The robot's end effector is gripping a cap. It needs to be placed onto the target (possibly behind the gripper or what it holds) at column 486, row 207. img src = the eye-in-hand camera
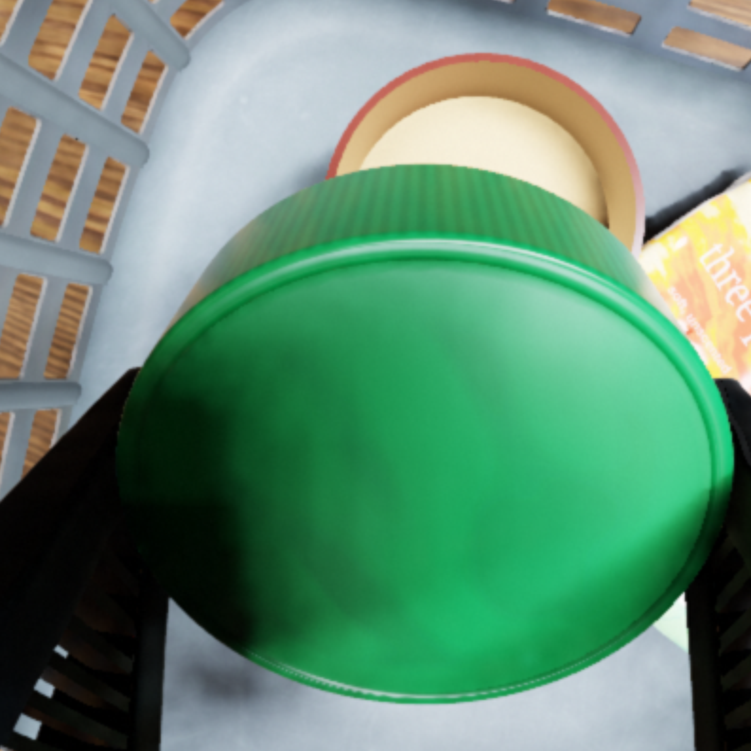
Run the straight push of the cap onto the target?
No. Tilt the cap's tail end 26 deg up in the image, pivoting on its bottom. Shift the cap 10.4 mm right and 32.8 mm up in the image. Then push it straight on.
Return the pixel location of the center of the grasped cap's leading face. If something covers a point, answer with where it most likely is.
(424, 415)
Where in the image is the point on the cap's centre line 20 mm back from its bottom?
(424, 515)
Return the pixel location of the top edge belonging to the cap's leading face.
(424, 162)
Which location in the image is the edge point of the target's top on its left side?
(321, 207)
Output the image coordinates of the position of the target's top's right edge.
(646, 206)
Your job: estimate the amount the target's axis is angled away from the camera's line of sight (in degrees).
10 deg
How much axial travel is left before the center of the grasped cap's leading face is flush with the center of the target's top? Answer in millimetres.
Unclear from nearly end-on: about 26 to 40 mm. A side view would help.
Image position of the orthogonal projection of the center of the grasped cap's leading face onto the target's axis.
(502, 169)
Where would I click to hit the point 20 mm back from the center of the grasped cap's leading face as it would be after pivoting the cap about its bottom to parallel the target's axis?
(421, 439)
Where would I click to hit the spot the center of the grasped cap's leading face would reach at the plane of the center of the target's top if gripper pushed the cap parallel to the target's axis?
(427, 391)
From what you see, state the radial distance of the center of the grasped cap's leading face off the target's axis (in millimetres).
34.4 mm
